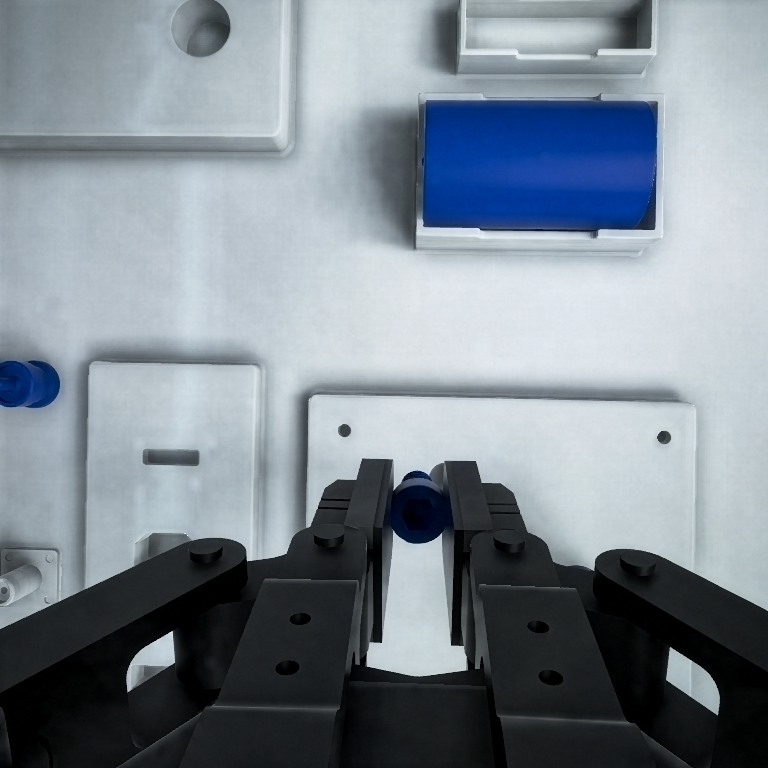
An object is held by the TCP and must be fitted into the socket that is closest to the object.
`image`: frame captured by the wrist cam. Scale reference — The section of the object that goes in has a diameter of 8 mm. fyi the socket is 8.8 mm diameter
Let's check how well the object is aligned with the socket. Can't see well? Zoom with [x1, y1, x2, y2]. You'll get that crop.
[340, 400, 490, 550]
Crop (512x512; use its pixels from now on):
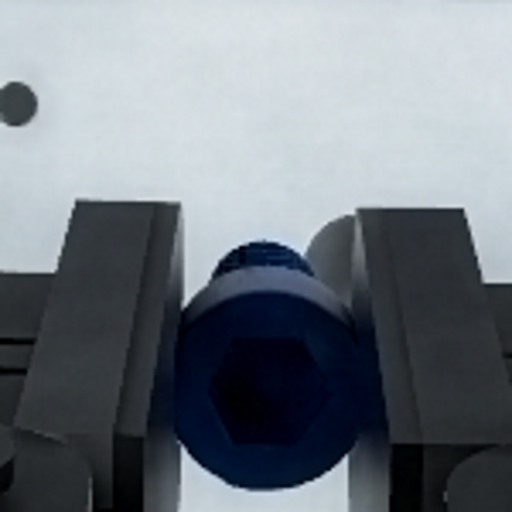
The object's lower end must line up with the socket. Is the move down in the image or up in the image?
Down
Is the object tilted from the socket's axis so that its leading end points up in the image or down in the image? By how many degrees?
Up, 4°
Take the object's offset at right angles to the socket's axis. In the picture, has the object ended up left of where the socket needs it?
Yes
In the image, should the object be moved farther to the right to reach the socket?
Yes
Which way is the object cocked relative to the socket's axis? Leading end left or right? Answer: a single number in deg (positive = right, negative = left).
-1
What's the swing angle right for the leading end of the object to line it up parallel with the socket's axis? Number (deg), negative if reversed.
1
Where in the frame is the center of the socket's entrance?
(356, 269)
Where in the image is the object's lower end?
(262, 295)
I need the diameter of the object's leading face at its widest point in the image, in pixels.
113 px
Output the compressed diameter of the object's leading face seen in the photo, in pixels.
109 px
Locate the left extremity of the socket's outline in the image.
(302, 268)
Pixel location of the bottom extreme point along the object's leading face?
(262, 350)
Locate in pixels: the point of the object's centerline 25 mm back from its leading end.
(266, 379)
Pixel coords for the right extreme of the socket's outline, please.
(410, 269)
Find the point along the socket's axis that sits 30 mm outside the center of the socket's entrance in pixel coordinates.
(373, 322)
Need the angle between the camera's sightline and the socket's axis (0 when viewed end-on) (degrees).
8°
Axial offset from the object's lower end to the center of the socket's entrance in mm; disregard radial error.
Hard to tell when looking along the axis: roughly 18 to 40 mm. A look from the side would help.
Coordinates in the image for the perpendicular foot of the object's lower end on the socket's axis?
(371, 315)
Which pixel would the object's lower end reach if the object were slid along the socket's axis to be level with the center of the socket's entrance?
(262, 251)
